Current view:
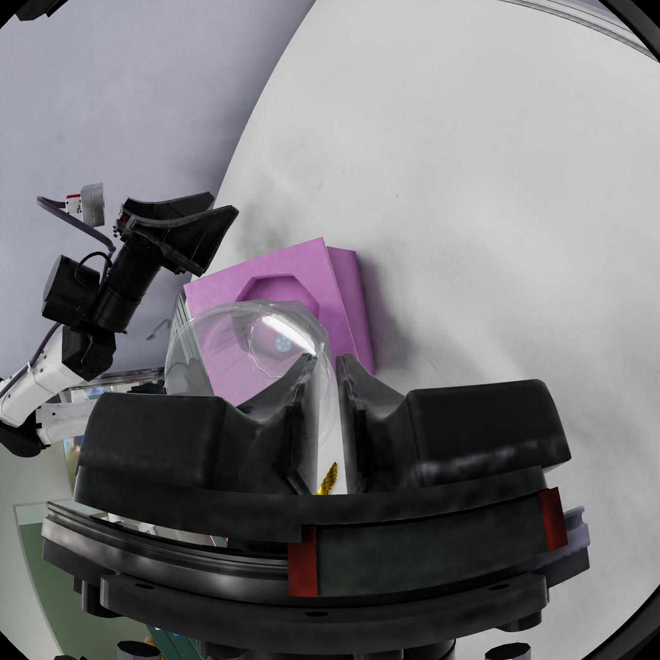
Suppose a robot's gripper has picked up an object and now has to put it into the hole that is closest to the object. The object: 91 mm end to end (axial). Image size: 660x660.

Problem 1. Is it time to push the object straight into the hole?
No. Swing the object's back end 9° up in the image, pivoting on its leading end. Shift the object 9 mm left and 18 mm up in the image. Then slide it straight in.
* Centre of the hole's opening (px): (273, 318)
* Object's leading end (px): (283, 343)
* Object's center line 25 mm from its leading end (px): (275, 353)
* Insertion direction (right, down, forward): [0.06, -0.07, 1.00]
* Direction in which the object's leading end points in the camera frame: [0.06, -0.23, 0.97]
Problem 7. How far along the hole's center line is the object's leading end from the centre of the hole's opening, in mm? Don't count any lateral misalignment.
Can't tell exactly from nearly end-on: roughly 0 to 13 mm. A look from the side would settle it.
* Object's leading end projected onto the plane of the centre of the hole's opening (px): (285, 342)
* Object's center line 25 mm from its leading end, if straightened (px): (275, 347)
